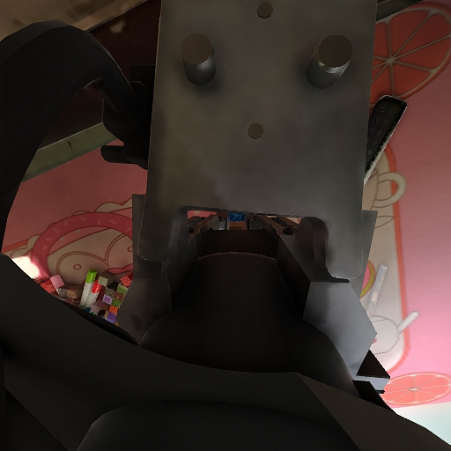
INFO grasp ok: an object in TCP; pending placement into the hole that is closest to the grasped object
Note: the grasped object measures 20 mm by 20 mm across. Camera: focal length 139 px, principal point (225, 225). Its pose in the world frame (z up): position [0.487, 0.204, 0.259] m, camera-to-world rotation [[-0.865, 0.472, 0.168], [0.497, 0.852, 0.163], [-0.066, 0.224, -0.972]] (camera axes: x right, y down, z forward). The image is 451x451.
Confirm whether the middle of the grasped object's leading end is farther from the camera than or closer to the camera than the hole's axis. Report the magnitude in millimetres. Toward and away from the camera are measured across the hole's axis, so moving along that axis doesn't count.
Can't tell exactly from this view: somewhere between 13 mm closer and 11 mm farther. I'd look again from closer, or from another side.

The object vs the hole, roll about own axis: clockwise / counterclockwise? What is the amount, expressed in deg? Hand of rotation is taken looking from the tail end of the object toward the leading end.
Hard to tell from this view: probably between 13° counterclockwise and 43° counterclockwise. I'd look again from closer, or from another side.

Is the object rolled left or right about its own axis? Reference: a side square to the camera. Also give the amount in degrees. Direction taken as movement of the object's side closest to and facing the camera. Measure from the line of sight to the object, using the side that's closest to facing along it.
Unclear from this view: somewhere between 1° right and 32° right. I'd look again from closer, or from another side.

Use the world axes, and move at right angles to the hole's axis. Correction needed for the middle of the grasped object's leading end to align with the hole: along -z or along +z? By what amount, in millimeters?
Unclear from this view: somewhere between 12 mm -z and 12 mm +z. I'd look again from closer, or from another side.

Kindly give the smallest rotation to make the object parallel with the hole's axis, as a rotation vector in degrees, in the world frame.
[1, 0, 0]

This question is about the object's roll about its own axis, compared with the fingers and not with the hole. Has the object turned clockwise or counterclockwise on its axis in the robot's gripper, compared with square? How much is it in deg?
Unclear from this view: probably between 9° clockwise and 22° counterclockwise. A closer look or another angle would help.

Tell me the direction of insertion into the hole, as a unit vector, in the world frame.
[0.48, 0.88, 0.00]
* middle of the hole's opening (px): (234, 228)
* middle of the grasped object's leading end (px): (236, 220)
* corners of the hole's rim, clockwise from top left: (227, 226), (242, 226), (243, 230), (226, 230)
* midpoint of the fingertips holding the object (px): (237, 212)
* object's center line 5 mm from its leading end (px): (236, 216)
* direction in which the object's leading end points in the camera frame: [0.01, 0.97, 0.24]
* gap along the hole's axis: 14 mm
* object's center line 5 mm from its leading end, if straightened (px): (236, 216)
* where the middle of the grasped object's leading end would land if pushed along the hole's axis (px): (236, 230)
